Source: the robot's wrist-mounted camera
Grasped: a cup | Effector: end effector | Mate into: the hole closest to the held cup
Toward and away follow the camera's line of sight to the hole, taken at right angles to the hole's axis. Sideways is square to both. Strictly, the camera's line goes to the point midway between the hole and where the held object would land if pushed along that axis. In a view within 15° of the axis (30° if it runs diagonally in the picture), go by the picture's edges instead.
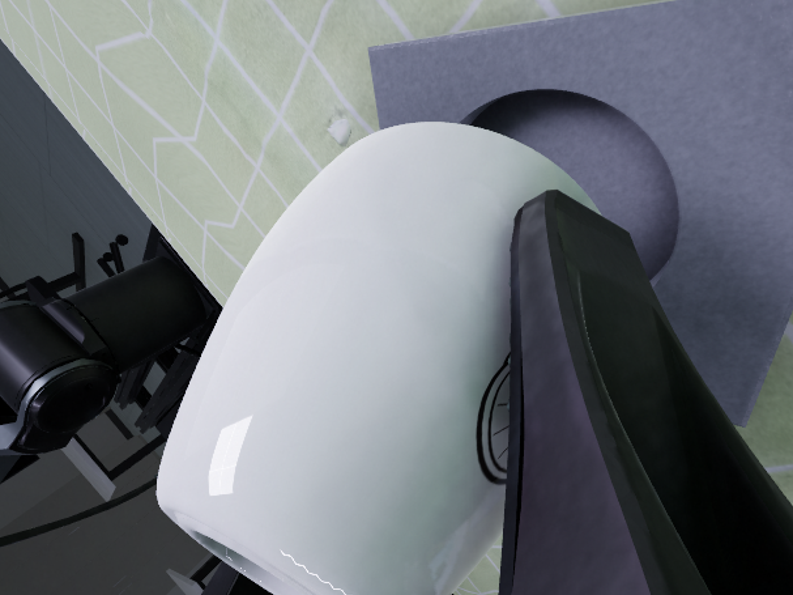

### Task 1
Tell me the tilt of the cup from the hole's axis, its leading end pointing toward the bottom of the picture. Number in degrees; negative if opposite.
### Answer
-13
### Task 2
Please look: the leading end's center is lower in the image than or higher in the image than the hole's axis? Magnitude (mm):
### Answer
higher, 5.1 mm
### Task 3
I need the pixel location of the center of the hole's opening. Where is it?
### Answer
(532, 224)
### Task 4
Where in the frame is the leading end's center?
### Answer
(450, 273)
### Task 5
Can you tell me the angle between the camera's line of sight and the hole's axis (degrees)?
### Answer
30 deg
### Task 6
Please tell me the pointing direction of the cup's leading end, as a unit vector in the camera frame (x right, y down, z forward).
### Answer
[0.44, -0.67, 0.59]
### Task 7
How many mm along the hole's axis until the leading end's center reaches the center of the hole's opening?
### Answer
44.4 mm
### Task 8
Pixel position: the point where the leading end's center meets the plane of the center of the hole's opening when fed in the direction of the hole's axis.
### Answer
(522, 211)
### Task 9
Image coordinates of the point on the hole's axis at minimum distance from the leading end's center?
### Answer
(463, 289)
